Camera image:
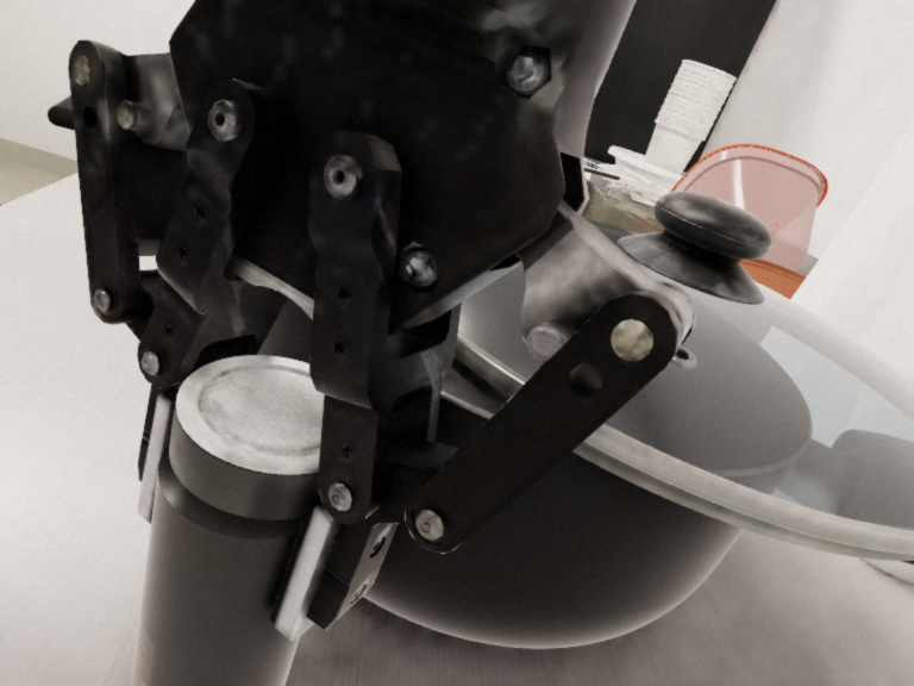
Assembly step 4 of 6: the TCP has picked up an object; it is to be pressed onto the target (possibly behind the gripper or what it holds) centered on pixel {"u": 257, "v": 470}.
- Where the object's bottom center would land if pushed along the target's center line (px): (265,469)
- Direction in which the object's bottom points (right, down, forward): [-0.32, 0.84, 0.43]
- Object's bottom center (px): (269,451)
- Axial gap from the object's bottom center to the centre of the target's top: 0.52 cm
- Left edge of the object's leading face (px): (172,435)
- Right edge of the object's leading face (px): (358,466)

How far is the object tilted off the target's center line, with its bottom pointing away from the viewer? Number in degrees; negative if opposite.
0

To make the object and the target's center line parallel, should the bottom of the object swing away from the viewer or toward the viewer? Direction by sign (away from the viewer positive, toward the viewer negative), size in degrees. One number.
0
